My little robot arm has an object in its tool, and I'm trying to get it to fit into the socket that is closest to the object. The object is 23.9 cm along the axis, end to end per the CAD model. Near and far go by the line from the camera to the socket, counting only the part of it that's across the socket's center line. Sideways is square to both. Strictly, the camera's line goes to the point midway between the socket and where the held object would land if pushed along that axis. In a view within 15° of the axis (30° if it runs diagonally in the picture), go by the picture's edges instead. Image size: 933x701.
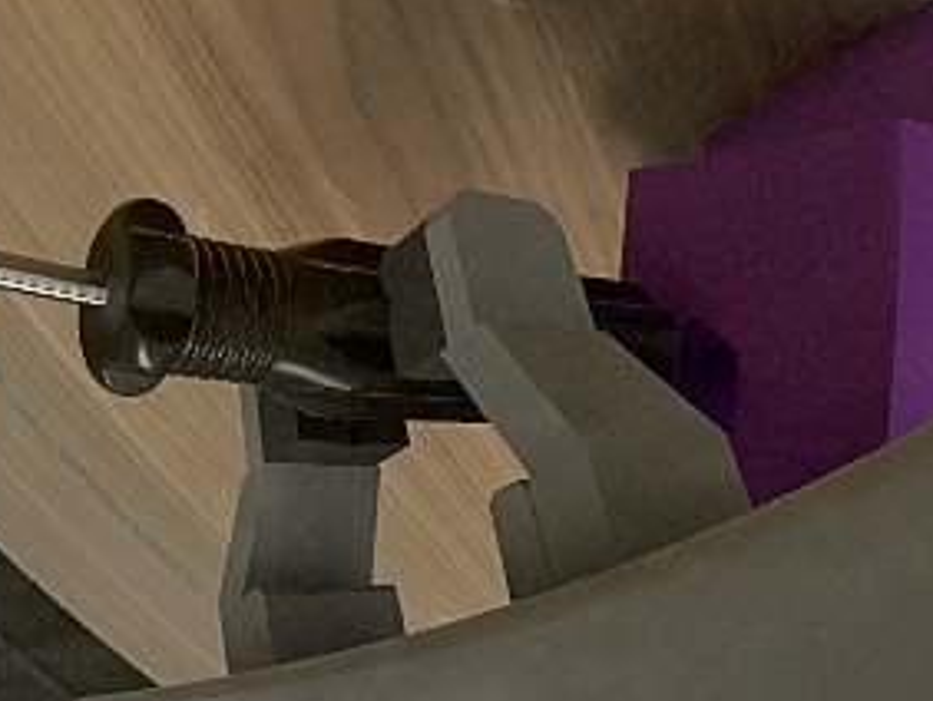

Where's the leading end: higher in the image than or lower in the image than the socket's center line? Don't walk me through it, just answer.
Higher
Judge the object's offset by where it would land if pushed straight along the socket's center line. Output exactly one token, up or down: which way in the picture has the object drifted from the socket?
up
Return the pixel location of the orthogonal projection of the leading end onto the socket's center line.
(675, 391)
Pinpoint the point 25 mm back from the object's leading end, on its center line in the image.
(526, 345)
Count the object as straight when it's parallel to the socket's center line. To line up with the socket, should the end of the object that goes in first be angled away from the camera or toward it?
toward
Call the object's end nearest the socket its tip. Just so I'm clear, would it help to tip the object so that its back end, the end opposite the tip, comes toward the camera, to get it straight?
No
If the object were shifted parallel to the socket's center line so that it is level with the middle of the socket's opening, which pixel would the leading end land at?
(651, 353)
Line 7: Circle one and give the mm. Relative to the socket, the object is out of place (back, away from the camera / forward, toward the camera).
Back, away from the camera, 10 mm
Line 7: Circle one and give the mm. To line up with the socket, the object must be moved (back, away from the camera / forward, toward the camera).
Forward, toward the camera, 10 mm
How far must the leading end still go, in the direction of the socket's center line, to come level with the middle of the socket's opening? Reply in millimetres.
3 mm
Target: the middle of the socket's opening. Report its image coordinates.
(689, 391)
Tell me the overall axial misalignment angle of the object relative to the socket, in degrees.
13
